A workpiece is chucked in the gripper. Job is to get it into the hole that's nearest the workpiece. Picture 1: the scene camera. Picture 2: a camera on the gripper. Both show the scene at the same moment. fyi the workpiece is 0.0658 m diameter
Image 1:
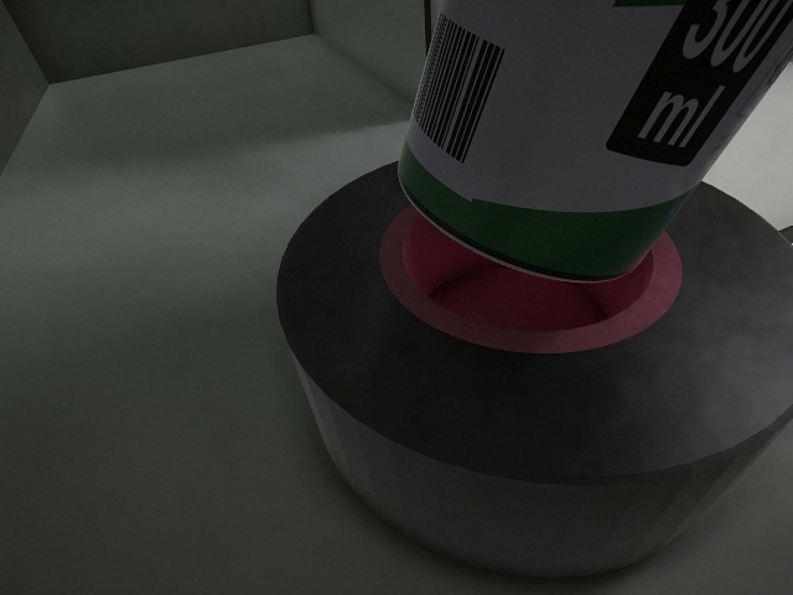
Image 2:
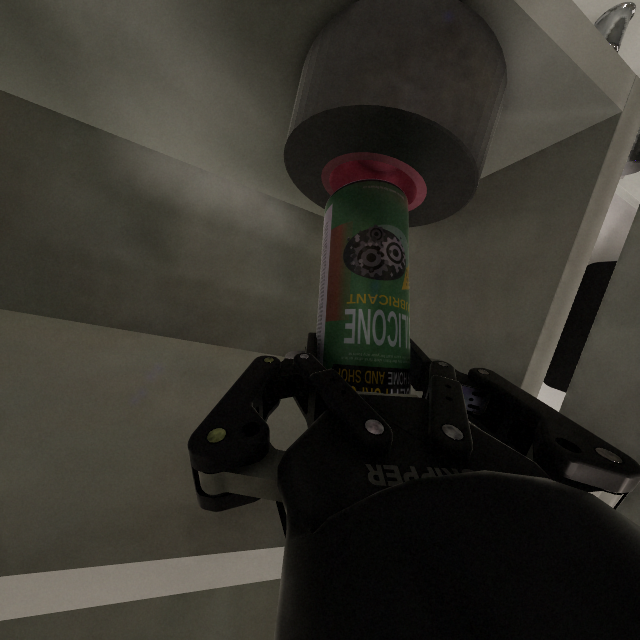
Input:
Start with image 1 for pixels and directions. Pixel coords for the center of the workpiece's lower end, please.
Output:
[515, 207]
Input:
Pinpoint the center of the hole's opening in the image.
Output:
[521, 244]
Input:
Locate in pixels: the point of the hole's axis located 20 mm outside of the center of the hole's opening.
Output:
[528, 181]
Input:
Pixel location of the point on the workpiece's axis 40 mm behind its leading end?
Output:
[594, 42]
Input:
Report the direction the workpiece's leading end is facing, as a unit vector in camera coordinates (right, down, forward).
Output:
[-0.25, 0.74, 0.63]
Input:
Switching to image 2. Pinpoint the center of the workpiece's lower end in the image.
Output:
[364, 210]
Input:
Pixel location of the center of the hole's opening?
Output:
[371, 190]
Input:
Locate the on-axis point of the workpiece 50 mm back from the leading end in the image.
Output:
[363, 267]
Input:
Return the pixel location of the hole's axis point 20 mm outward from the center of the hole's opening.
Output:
[364, 215]
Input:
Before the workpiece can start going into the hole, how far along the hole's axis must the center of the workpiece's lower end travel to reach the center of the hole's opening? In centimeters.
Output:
1.38 cm
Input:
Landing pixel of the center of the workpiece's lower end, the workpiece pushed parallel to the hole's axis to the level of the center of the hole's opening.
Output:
[369, 192]
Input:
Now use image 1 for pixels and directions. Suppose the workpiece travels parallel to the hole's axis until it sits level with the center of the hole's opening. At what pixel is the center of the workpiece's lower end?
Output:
[510, 249]
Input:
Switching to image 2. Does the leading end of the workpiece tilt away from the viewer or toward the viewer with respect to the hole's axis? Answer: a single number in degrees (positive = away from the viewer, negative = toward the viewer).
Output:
15
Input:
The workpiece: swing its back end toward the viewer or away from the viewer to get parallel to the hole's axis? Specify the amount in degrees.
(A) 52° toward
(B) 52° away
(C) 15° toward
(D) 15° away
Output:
D
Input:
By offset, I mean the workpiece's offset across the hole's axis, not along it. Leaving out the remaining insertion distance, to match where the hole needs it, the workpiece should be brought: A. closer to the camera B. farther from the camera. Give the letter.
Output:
A
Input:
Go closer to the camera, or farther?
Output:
Closer.
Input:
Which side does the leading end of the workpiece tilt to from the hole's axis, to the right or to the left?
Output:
left
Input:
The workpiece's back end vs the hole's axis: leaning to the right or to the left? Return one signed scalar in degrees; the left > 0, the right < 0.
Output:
-12
